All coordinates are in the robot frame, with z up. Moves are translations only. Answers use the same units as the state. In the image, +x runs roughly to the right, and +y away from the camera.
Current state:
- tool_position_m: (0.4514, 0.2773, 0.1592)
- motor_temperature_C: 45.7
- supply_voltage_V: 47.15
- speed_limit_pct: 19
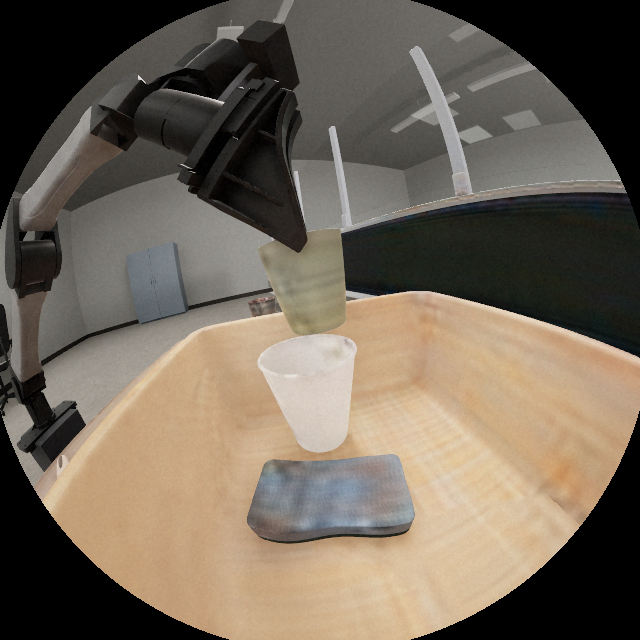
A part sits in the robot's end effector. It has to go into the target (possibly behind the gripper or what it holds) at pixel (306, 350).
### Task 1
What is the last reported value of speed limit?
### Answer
19%
